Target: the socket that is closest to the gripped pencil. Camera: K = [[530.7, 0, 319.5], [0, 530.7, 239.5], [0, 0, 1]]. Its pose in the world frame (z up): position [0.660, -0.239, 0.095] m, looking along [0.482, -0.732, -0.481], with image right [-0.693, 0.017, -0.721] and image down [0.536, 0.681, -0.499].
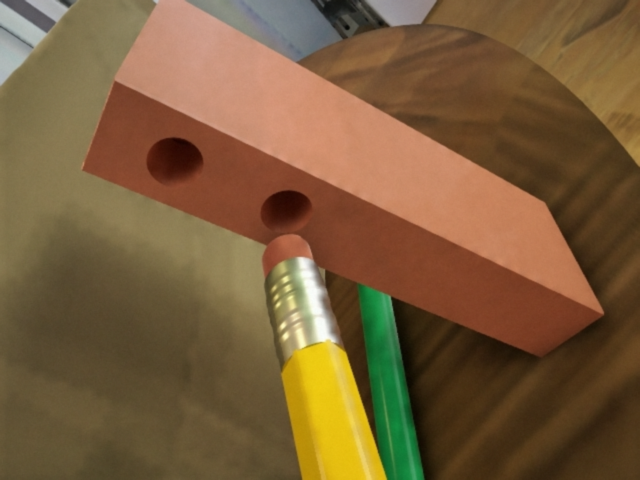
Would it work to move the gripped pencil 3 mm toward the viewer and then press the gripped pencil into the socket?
No. That move goes the wrong way. Tilt the gripped pencil's rear end 11 deg to the left and 3 deg away from the viewer, pivoting on its leading end. Move the gripped pencil 3 mm away from the viewer. Then guide it straight in.
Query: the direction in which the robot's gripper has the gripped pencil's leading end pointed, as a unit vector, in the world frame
[0.17, -0.98, 0.12]
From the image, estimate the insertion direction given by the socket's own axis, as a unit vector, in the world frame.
[0.01, -1.00, 0.00]
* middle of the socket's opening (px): [286, 212]
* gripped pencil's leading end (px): [284, 250]
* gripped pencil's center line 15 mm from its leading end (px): [307, 338]
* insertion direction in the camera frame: [-0.02, -0.68, 0.74]
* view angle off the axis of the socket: 40 deg
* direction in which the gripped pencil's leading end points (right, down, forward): [-0.22, -0.63, 0.74]
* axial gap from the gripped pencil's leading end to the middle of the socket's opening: 11 mm
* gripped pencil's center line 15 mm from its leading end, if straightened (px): [280, 344]
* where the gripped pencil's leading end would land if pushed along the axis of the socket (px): [286, 198]
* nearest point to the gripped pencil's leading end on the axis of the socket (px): [284, 264]
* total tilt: 12 deg
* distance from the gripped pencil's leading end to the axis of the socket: 3 mm
